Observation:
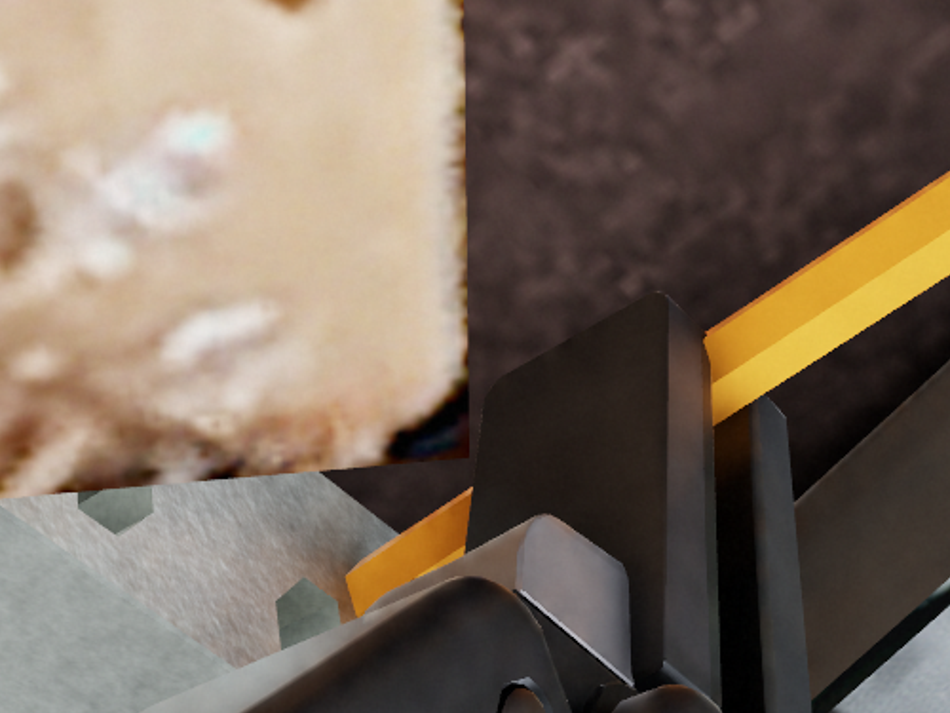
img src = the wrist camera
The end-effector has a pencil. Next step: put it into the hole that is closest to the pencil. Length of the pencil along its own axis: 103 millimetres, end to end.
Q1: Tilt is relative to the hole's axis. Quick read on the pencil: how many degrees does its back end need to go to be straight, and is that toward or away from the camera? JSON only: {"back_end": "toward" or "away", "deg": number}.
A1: {"back_end": "toward", "deg": 12}
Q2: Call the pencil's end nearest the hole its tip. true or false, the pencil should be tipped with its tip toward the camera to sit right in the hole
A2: false
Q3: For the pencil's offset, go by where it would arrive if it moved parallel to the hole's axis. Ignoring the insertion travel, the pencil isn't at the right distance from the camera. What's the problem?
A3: It's too far from the camera.
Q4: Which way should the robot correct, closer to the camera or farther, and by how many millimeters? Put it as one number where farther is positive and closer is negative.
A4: -6.7 mm
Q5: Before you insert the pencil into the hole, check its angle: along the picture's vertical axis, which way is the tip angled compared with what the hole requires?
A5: Down
